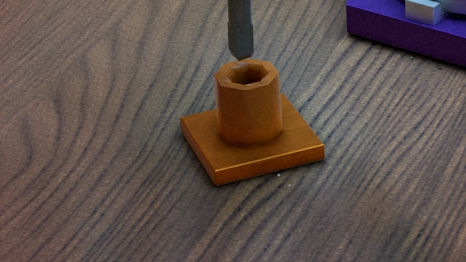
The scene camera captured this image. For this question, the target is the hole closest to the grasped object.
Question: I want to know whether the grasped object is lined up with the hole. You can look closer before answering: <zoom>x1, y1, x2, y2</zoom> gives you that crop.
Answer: <zoom>190, 0, 320, 130</zoom>
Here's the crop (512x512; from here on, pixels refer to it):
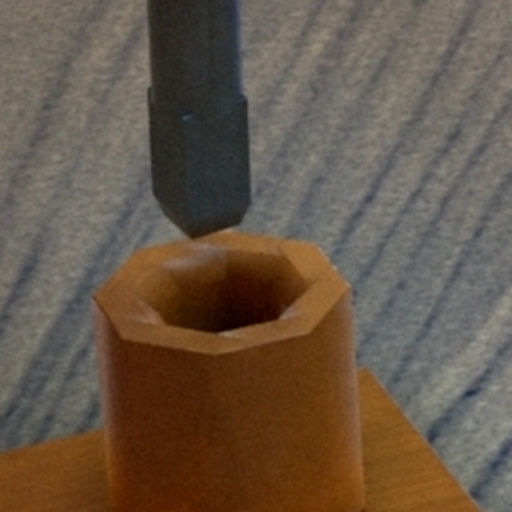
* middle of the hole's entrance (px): [221, 290]
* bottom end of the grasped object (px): [203, 221]
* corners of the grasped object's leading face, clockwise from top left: [158, 216], [215, 198], [247, 226], [190, 245]
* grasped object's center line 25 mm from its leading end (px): [194, 17]
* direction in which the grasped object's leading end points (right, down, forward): [0.04, 0.83, 0.56]
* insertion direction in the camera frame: [0.07, 0.86, 0.51]
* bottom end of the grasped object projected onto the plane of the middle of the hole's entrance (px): [209, 304]
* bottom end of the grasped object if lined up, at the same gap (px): [214, 207]
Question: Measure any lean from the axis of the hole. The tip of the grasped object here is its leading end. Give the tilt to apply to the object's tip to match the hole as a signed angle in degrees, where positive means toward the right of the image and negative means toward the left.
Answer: +2°
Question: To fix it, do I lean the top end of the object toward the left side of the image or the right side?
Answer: Left side
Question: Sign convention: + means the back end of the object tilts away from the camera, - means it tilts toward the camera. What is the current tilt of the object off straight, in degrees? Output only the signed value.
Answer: -3
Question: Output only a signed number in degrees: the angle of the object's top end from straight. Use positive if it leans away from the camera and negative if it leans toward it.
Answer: -3
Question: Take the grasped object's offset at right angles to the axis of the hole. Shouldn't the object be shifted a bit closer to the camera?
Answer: No
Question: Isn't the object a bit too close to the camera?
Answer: Yes
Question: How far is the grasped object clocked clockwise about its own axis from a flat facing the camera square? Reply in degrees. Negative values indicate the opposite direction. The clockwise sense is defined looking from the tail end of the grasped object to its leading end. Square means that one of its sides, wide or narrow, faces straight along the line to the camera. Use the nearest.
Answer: -28
